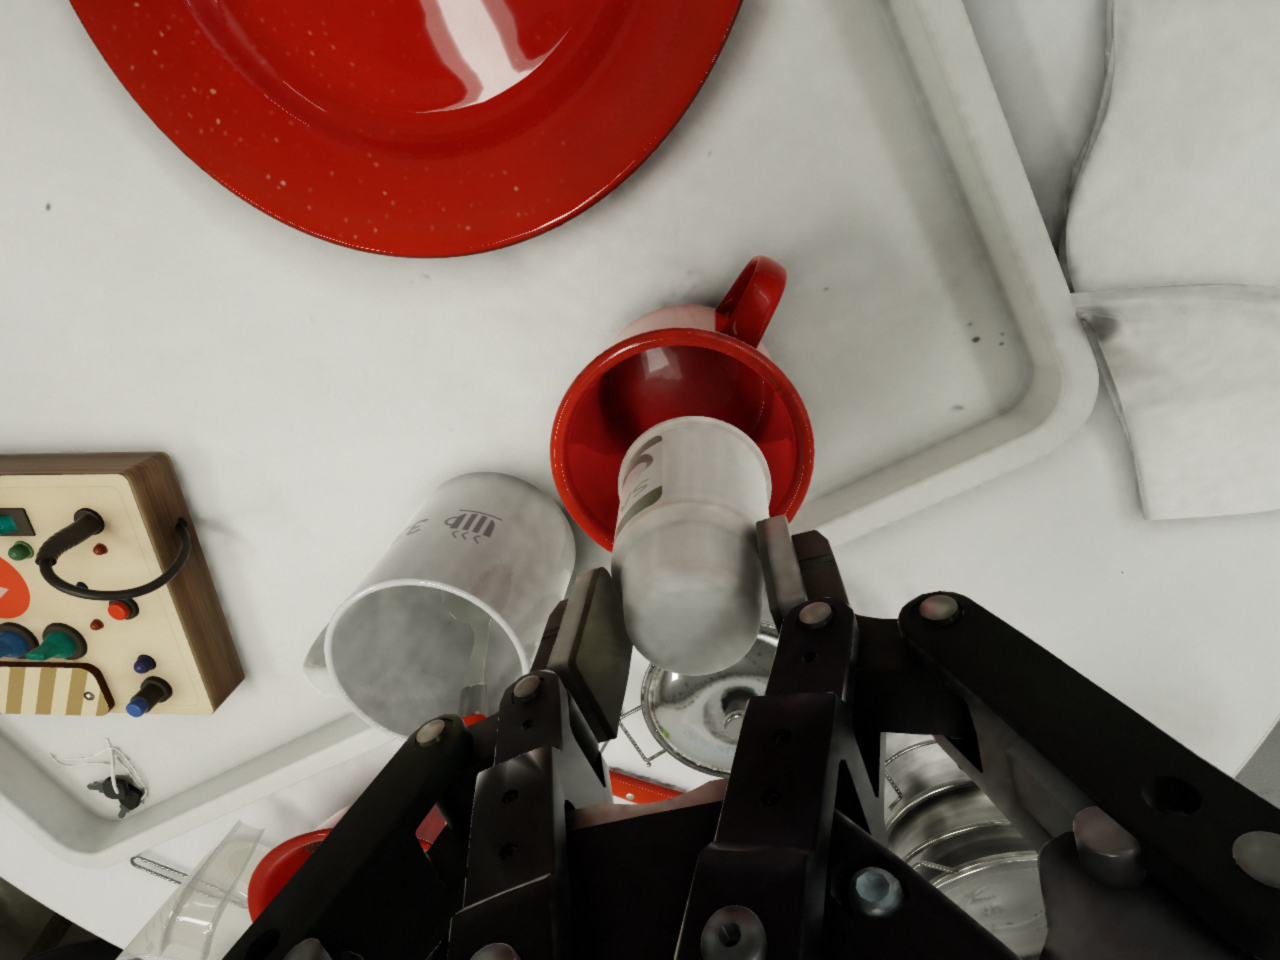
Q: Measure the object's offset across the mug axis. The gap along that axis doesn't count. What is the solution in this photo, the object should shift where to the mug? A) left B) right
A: A
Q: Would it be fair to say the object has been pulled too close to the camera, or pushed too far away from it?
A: pulled
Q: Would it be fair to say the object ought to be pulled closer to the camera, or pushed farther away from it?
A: pushed
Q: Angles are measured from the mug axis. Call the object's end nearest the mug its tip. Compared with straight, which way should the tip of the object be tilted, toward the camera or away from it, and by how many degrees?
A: Away from the camera, 2°
